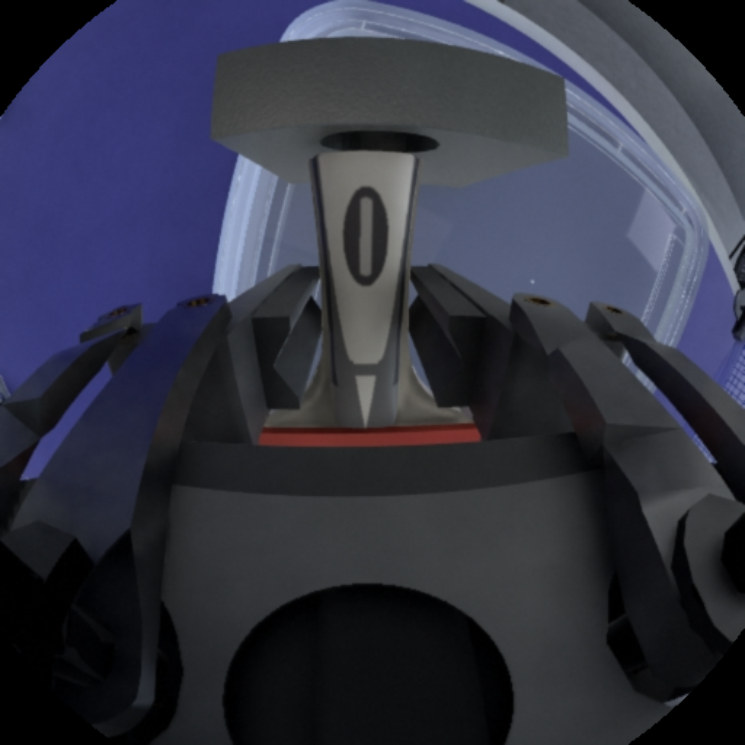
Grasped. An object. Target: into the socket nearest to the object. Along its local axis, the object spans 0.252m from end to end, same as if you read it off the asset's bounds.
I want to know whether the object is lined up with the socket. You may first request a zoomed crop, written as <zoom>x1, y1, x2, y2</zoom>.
<zoom>120, 110, 570, 560</zoom>
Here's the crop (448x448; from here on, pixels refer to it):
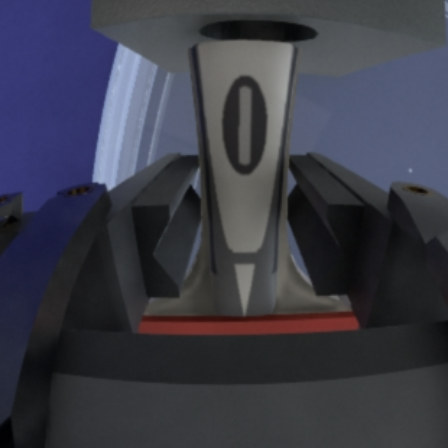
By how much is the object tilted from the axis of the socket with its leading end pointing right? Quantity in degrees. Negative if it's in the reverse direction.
0
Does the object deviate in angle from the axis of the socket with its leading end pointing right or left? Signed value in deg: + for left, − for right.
0
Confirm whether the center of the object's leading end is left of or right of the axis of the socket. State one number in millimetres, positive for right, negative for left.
-4.3
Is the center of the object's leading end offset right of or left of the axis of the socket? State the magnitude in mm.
left, 4.3 mm
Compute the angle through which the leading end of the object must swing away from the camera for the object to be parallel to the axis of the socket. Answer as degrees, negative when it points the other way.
3
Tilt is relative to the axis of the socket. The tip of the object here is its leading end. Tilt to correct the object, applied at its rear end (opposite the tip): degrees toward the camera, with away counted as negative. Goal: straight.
3°
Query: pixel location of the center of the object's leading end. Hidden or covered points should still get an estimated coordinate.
(244, 46)
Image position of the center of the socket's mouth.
(258, 31)
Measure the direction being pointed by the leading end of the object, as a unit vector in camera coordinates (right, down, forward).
[0.01, -0.87, -0.50]
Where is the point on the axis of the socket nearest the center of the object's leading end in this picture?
(258, 44)
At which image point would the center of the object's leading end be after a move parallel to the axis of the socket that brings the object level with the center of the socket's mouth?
(244, 33)
